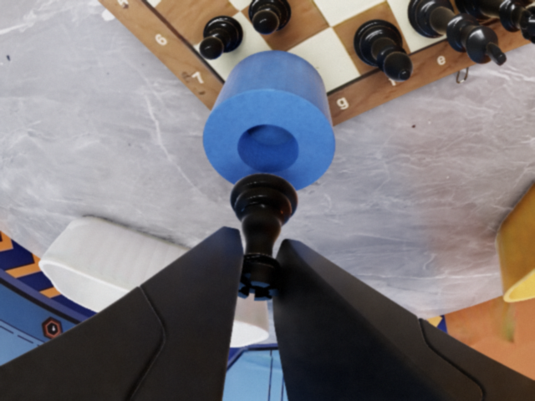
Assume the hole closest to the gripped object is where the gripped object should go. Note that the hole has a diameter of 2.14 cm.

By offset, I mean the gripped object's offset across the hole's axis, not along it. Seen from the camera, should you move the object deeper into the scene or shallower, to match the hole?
Deeper
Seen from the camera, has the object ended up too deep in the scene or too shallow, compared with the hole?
Too shallow
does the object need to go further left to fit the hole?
yes
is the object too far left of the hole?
no
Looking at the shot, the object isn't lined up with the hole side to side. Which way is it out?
Right
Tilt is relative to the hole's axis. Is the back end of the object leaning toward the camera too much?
Yes
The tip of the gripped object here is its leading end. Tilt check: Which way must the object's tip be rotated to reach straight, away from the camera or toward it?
The tip must be rotated 3° toward the camera.
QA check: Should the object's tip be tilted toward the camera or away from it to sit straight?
The tip should be tilted 3° toward the camera.
